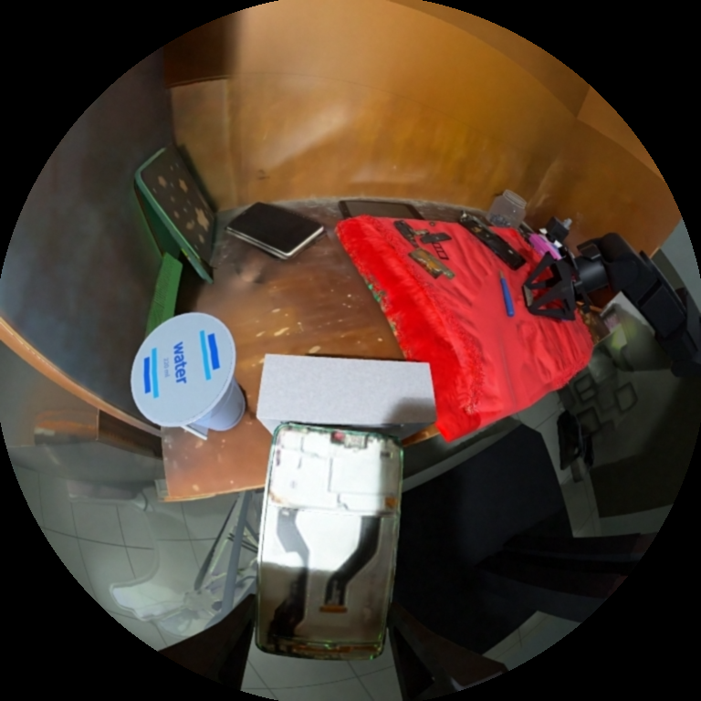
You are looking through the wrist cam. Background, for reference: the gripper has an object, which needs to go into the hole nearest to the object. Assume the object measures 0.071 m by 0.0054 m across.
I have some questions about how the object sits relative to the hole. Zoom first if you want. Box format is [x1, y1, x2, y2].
[210, 390, 500, 680]
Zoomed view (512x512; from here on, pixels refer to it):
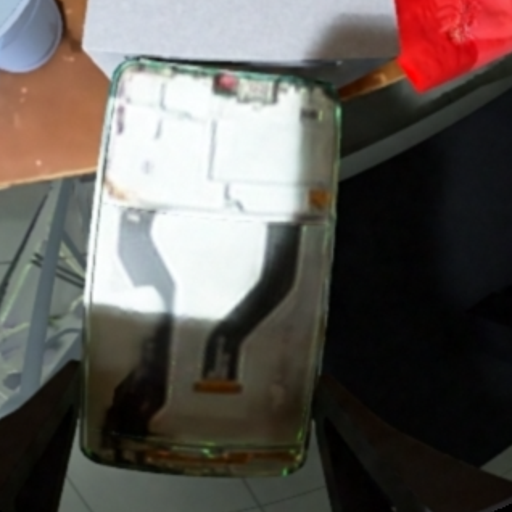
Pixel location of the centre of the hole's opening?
[235, 63]
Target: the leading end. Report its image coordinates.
[229, 71]
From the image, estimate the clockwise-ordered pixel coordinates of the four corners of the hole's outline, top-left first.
[123, 55], [343, 61], [337, 65], [126, 60]
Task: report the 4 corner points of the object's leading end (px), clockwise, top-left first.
[126, 55], [331, 78], [326, 81], [128, 59]
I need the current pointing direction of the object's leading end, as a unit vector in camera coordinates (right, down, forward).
[0.08, -0.86, 0.50]
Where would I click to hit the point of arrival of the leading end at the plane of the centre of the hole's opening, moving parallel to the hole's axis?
[229, 58]
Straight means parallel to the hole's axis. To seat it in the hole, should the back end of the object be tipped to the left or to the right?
right
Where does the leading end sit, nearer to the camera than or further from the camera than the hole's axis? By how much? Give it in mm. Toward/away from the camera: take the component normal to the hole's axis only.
Can't tell exactly from this view: somewhere between 9.0 mm nearer and 2.0 mm further. I'd look again from closer, or from another side.
